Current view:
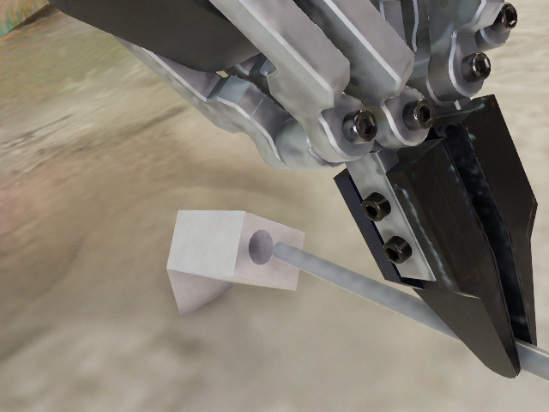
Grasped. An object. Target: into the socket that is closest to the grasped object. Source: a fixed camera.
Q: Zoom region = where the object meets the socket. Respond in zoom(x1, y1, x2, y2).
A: zoom(210, 170, 360, 320)
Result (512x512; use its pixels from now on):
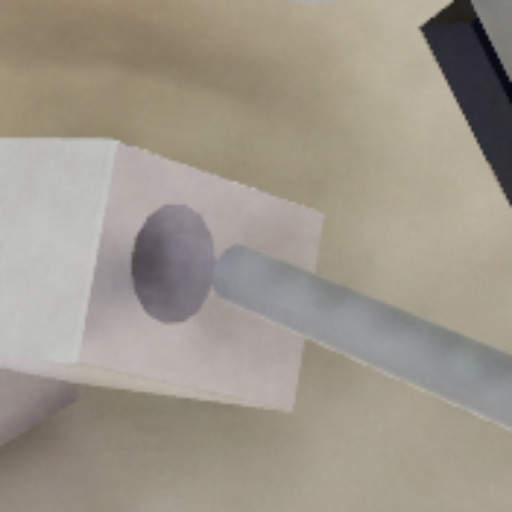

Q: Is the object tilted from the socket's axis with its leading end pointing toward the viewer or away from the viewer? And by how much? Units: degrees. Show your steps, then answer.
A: If it were straight, the object would be seen about 49° from end-on
It's seen about 44° from end-on
Its tail end leans 49 - 44 = 5° toward the viewer, so its leading end points away from the viewer
Answer: away, 5°

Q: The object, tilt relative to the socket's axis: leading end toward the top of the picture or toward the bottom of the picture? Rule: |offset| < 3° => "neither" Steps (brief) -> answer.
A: Leading end at (227, 269)
30 mm back along its center line: (449, 365)
If it were straight, that would be at (481, 287)
The difference has a component of 79.5 px toward the bottom of the picture
At about 11.47 px/mm, that's 79.5 / 11.47 = 6.9 mm
Its tail end leans asin(6.9 / 30) = 13° that way, so its leading end points toward the top of the picture
Answer: up

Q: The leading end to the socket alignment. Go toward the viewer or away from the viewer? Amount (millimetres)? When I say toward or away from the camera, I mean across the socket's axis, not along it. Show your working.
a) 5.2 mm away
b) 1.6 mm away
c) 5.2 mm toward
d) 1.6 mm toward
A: Leading end at (227, 269), socket at (174, 263)
Gap along the axis ≈ 2.3 mm
Pushed straight in, it lands at (209, 268)
Its miss has a component of 35.8 px away from the viewer
Scale that way ≈ 6.85 px/mm
Offset = 35.8 / 6.85 = 5.2 mm
Answer: c
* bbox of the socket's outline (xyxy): [131, 203, 215, 324]
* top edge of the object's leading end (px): (234, 240)
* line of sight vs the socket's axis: 47°
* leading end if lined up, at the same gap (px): (191, 264)
